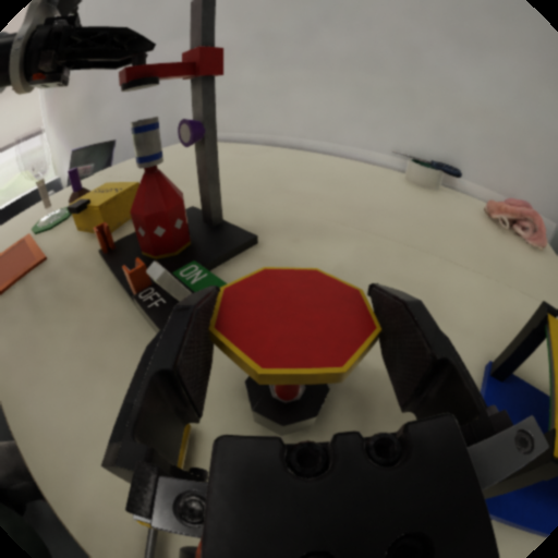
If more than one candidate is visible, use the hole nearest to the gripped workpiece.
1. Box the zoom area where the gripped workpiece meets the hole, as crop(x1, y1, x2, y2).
crop(220, 310, 340, 430)
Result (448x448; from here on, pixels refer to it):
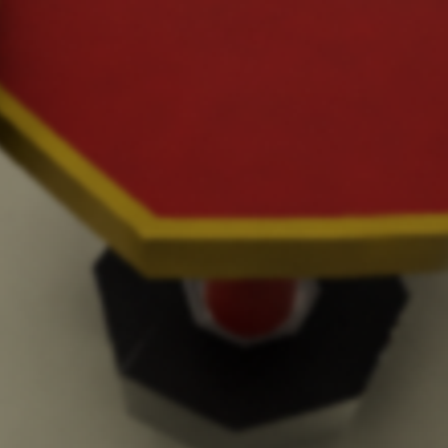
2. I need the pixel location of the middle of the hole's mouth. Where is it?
x=250, y=284
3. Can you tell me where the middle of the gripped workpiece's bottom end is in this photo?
x=248, y=307
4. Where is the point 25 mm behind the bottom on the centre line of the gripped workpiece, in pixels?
x=260, y=202
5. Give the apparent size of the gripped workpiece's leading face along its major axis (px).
82 px
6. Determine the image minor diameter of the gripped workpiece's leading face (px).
66 px
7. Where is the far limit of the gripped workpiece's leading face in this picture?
x=252, y=275
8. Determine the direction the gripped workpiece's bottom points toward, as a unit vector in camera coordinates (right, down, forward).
[-0.04, 0.85, 0.53]
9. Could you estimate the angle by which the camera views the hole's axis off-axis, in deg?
26°
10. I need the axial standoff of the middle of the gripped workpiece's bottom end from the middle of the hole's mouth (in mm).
1.5 mm
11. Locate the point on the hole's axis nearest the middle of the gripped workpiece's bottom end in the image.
x=251, y=279
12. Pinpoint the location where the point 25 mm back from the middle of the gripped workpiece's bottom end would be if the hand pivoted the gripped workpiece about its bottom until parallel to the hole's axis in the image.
x=259, y=224
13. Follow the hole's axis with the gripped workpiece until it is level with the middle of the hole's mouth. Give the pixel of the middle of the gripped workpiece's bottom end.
x=248, y=311
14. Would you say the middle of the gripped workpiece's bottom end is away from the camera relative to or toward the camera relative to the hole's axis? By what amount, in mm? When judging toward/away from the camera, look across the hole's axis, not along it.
toward, 4.6 mm
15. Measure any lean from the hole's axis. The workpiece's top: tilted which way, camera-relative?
Away from the camera.
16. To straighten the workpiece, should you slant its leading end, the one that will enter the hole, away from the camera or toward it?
away
